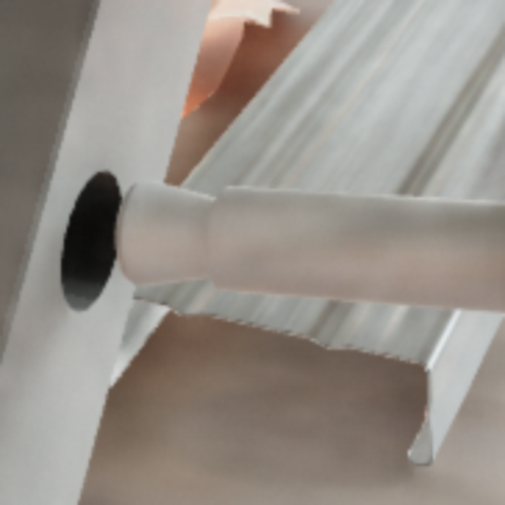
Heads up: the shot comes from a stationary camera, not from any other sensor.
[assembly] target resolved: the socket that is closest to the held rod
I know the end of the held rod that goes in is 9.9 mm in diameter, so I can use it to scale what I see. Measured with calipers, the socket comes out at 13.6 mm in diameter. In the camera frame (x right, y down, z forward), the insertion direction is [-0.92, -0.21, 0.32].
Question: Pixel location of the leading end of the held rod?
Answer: (123, 231)
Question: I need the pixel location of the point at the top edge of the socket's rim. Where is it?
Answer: (107, 170)
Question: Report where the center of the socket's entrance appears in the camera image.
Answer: (92, 241)
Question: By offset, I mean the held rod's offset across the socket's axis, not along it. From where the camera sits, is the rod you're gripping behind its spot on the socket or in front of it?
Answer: In front
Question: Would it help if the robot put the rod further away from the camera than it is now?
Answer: Yes
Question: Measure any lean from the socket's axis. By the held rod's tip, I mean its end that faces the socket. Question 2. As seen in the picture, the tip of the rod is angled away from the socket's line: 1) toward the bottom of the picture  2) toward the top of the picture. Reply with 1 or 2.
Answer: 1
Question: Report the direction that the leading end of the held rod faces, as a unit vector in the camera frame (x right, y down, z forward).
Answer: [-0.94, -0.08, 0.32]
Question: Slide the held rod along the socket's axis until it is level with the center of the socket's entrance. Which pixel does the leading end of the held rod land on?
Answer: (85, 223)
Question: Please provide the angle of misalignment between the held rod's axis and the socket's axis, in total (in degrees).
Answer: 8
